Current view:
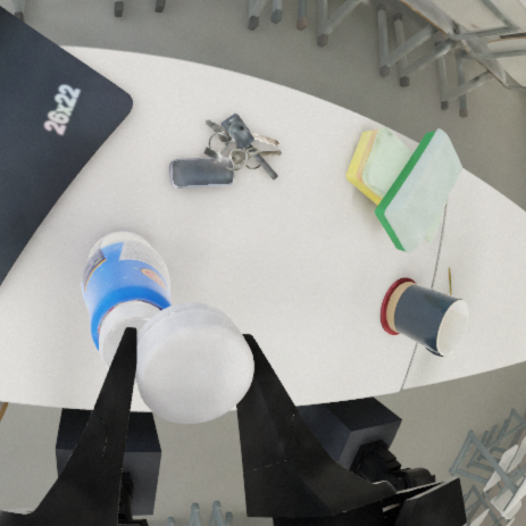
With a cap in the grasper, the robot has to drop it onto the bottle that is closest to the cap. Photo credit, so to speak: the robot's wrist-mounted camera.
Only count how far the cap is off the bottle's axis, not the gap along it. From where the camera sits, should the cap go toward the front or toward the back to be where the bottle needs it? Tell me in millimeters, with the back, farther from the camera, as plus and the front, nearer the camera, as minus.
+2.4 mm
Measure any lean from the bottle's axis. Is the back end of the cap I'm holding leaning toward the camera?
No.
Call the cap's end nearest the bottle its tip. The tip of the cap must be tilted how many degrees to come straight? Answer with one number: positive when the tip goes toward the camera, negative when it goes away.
-4°
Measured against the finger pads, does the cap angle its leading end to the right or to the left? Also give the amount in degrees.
1° left
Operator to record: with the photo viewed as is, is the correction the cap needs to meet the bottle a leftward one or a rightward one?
Leftward
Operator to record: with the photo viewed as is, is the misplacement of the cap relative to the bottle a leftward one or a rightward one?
Rightward
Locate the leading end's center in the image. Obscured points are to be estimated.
[187, 351]
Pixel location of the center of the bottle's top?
[138, 350]
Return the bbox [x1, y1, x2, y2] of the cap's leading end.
[133, 301, 238, 394]
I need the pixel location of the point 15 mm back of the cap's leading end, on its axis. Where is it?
[195, 372]
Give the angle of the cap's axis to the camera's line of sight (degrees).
31
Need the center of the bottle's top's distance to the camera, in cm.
14.8 cm
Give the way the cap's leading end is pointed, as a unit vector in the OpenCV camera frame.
[-0.18, -0.30, 0.94]
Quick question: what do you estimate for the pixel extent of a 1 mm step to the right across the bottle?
2.3
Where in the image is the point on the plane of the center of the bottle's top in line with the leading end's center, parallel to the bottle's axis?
[176, 332]
